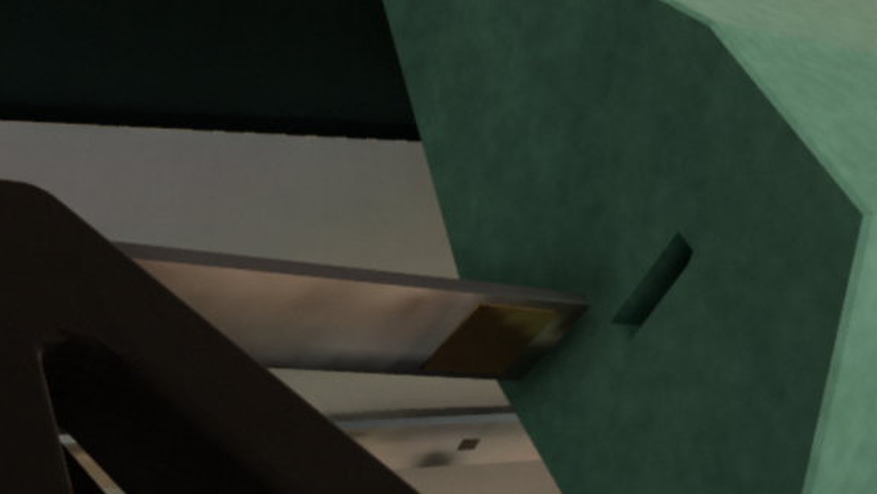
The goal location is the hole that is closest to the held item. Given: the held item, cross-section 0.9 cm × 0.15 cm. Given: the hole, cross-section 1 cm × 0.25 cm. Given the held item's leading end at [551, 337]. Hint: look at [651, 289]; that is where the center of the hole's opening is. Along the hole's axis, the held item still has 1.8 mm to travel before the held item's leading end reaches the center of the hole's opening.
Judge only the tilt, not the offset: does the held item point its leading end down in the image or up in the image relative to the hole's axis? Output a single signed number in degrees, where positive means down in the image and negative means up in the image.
1
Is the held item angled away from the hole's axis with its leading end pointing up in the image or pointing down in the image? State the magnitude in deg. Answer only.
down, 1°
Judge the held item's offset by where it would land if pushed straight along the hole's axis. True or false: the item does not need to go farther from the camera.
True
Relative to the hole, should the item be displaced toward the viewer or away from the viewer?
Toward the viewer
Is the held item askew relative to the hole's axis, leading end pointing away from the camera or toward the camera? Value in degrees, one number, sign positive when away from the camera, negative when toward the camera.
10
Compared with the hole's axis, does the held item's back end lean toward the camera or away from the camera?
toward
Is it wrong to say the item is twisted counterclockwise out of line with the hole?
Yes
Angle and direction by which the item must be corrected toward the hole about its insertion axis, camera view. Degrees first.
2° counterclockwise
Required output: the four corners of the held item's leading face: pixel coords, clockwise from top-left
[582, 292], [590, 305], [520, 381], [512, 368]
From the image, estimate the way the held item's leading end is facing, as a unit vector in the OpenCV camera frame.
[0.68, 0.18, 0.72]
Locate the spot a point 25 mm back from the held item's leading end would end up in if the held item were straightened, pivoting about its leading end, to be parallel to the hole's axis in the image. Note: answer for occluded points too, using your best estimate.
[293, 323]
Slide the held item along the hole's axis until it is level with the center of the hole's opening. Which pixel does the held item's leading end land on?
[567, 338]
